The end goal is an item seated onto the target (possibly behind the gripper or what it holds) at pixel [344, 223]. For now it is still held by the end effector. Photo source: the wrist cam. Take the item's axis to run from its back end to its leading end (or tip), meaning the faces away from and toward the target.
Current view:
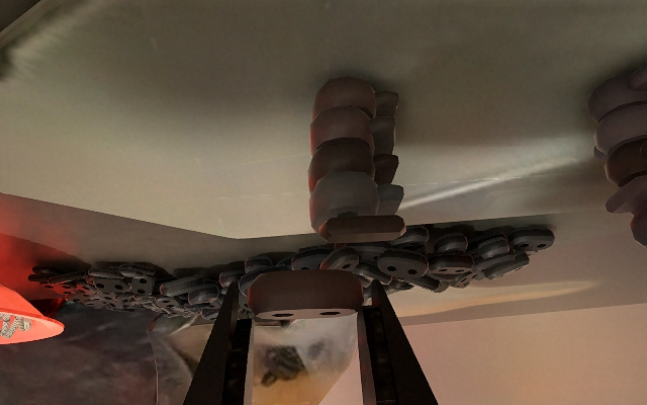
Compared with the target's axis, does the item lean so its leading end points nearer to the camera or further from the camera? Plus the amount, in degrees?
0.1° nearer

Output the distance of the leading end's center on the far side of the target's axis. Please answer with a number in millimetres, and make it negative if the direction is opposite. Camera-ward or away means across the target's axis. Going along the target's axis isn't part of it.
-0.4

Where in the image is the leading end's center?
(305, 276)

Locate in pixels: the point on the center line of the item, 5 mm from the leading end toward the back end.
(306, 302)

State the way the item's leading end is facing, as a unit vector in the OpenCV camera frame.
[-0.05, -0.93, 0.36]

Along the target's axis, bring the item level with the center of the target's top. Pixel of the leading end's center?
(302, 225)
